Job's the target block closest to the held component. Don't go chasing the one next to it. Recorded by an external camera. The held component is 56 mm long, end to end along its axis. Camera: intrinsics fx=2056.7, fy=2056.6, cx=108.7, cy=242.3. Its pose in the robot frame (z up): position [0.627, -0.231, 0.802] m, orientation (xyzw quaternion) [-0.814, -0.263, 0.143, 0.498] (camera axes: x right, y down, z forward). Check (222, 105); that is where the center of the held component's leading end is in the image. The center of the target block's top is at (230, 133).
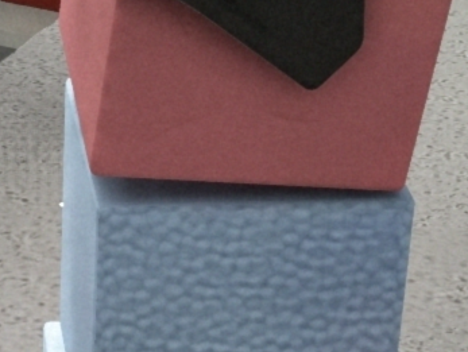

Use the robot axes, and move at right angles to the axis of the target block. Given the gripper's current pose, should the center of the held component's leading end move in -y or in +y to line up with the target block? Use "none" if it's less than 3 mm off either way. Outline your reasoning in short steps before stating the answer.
Move right ≈ 1.8 mm, along [0.86, 0.51, 0.00]
Move away from the camera ≈ 1.4 mm, along [-0.51, 0.86, 0.00]
y: 1.8 × 0.51 + 1.4 × 0.86 = 2.1 mm
Final answer: none
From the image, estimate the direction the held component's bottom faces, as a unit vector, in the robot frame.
[-0.15, 0.02, -0.99]
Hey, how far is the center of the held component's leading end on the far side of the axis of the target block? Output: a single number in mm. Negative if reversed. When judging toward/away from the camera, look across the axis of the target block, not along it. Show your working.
Bottom at (222, 105), target block at (230, 133)
Gap along the axis ≈ 6.1 mm
Pushed straight on, it lands at (220, 135)
Its miss has a component of 3.3 px toward the camera
Scale that way ≈ 2.27 px/mm
Offset = 3.3 / 2.27 = 1.5 mm
Final answer: -1.5
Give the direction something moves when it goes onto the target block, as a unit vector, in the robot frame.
[0.00, 0.00, -1.00]
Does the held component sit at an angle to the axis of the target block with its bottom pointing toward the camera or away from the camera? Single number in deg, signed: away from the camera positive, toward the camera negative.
6
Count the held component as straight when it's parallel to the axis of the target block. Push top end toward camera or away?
away
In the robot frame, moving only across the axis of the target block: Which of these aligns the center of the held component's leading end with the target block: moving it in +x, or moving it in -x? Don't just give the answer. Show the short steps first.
Move right ≈ 1.8 mm, along [0.86, 0.51, 0.00]
Move away from the camera ≈ 1.4 mm, along [-0.51, 0.86, 0.00]
x: 1.8 × 0.86 + 1.4 × -0.51 = 0.8 mm
Final answer: +x
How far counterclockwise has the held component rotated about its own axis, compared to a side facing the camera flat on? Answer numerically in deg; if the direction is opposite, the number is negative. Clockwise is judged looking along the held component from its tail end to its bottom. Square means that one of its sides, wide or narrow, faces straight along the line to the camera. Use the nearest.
15
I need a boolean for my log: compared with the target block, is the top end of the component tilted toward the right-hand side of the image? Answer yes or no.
yes
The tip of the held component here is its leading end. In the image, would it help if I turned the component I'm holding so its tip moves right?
Yes
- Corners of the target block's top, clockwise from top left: (64, 74), (346, 69), (418, 198), (96, 206)
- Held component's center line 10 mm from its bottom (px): (232, 56)
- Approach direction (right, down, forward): [-0.03, 0.89, 0.46]
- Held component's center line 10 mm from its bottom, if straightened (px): (225, 53)
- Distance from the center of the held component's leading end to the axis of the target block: 2.3 mm
